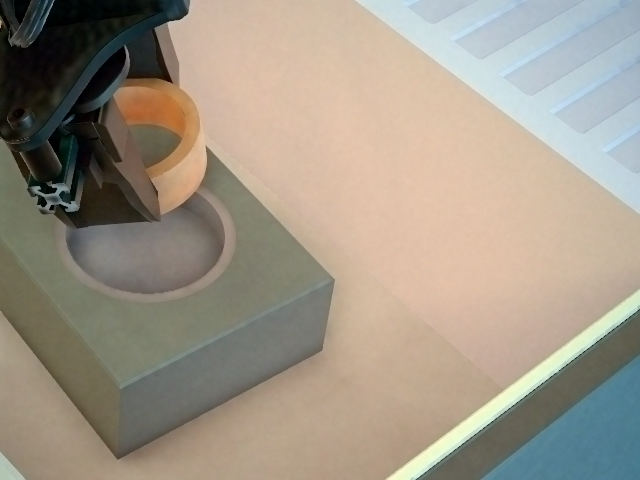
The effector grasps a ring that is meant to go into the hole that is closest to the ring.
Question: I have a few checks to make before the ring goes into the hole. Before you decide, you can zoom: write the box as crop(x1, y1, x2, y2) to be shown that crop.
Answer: crop(10, 60, 340, 390)
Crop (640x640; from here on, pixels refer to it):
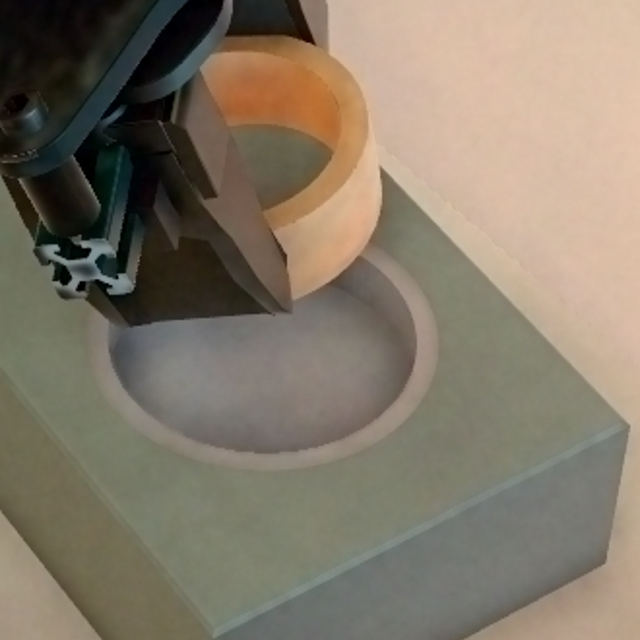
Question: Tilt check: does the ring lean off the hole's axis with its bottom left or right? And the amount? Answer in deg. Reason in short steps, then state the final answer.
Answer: Bottom at (243, 205)
10 mm back along its center line: (233, 159)
If it were straight, that would be at (245, 155)
The difference has a component of 12.3 px left
At about 7.02 px/mm, that's 12.3 / 7.02 = 1.8 mm
Its rear end leans asin(1.8 / 10) = 10° that way, so its bottom points right
Final answer: right, 10°
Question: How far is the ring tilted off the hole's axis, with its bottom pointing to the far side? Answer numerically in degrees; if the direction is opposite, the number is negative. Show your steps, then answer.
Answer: Bottom at (243, 205)
10 mm back along its center line: (233, 159)
If it were straight, that would be at (245, 155)
The difference has a component of 3.5 px to the near side
At about 4.82 px/mm, that's 3.5 / 4.82 = 0.7 mm
Its rear end leans asin(0.7 / 10) = 4° that way, so its bottom points to the far side
Final answer: 4
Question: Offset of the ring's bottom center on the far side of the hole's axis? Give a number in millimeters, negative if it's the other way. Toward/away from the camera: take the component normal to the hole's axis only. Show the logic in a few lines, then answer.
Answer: Bottom at (243, 205), hole at (263, 336)
Gap along the axis ≈ 11.6 mm
Pushed straight in, it lands at (241, 260)
Its miss has a component of 75.1 px to the far side
Scale that way ≈ 4.92 px/mm
Offset = 75.1 / 4.92 = 15.3 mm
Final answer: 15.3
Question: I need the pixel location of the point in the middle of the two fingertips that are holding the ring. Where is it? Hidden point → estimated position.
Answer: (243, 191)
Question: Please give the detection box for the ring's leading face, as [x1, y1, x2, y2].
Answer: [105, 103, 381, 313]
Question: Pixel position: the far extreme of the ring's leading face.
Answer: (246, 103)
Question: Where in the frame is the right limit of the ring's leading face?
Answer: (382, 195)
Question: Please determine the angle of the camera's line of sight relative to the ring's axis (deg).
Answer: 42°
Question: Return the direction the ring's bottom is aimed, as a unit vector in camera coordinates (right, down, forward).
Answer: [0.06, 0.62, 0.78]
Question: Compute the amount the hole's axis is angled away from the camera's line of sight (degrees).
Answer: 43°
